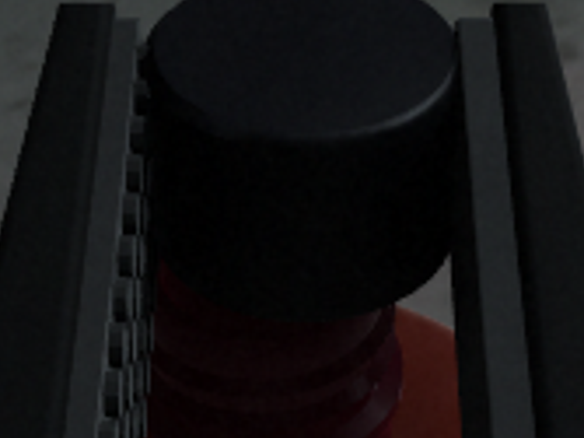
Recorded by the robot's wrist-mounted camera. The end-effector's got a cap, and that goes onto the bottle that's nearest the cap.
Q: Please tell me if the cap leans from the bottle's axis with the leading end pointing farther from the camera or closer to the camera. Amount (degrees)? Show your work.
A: If it were straight, the cap would be seen about 51° from end-on
It's seen about 51° from end-on
Its top leans 51 - 51 = 0°
Answer: 0°
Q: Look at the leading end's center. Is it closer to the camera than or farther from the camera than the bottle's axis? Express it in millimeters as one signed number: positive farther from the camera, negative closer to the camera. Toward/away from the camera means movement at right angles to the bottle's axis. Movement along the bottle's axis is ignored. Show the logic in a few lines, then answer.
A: Leading end at (305, 223), bottle at (260, 260)
Gap along the axis ≈ 5.7 mm
Pushed straight on, it lands at (306, 273)
Its miss has a component of 15.0 px closer to the camera
Scale that way ≈ 7.39 px/mm
Offset = 15.0 / 7.39 = 2.0 mm
Answer: -2.0
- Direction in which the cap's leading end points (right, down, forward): [-0.03, 0.81, 0.59]
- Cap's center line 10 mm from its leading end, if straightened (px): (303, 130)
